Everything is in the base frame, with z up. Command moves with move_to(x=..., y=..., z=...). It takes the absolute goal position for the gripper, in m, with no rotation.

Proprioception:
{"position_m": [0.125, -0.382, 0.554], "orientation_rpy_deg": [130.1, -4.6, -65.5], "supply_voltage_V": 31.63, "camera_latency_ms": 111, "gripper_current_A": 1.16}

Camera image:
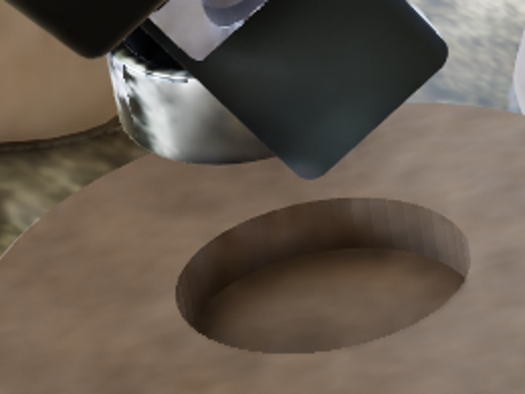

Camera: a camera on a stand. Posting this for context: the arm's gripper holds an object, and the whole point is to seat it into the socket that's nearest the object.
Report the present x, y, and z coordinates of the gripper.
[0.125, -0.382, 0.554]
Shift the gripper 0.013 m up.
move_to(x=0.125, y=-0.382, z=0.567)
